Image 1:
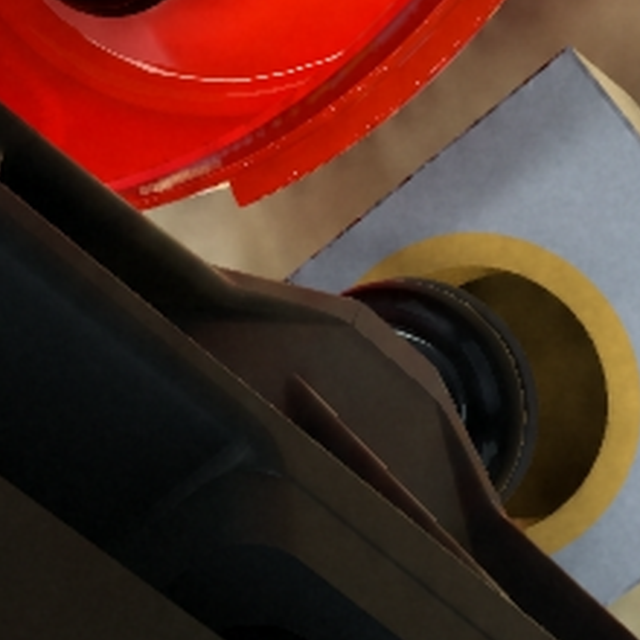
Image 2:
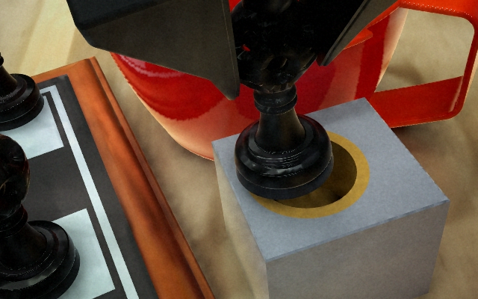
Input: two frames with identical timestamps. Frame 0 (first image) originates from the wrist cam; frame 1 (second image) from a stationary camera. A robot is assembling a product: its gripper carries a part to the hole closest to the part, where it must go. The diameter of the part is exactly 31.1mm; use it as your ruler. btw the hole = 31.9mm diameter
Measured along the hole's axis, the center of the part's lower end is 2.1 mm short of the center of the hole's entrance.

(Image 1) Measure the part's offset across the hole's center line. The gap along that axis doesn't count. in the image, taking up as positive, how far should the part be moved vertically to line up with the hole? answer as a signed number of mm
+1 mm

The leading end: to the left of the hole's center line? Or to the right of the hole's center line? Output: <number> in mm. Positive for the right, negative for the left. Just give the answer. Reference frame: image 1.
-7

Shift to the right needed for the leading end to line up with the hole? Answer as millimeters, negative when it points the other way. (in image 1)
7

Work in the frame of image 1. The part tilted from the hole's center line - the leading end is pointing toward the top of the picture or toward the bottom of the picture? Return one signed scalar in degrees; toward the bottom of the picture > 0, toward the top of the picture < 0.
-1

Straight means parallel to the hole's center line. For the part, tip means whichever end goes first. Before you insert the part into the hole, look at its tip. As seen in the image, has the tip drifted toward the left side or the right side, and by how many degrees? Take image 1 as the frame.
The right side, 4 degrees

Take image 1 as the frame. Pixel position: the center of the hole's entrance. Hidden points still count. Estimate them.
(470, 402)

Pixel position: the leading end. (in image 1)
(409, 410)

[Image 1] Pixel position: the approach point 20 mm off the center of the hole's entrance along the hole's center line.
(427, 409)

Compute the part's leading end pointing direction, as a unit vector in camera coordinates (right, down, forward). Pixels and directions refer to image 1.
[0.39, -0.05, 0.92]

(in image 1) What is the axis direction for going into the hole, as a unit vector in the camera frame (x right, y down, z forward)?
[0.33, -0.02, 0.94]

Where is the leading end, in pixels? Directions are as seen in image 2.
(284, 163)

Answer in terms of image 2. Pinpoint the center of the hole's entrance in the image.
(305, 169)

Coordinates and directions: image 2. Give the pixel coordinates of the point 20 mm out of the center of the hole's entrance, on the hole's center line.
(305, 122)

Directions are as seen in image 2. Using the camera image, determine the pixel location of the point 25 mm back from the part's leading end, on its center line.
(275, 102)

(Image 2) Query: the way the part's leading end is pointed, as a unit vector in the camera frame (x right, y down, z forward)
[0.16, 0.72, 0.68]

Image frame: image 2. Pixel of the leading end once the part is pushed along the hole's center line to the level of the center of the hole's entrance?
(284, 168)

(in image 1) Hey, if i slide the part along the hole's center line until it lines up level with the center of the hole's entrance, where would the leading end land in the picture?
(414, 409)

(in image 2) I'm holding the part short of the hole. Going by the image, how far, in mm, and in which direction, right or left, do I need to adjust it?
7 mm, right

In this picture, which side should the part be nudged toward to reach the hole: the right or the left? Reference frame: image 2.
It should be nudged toward the right.
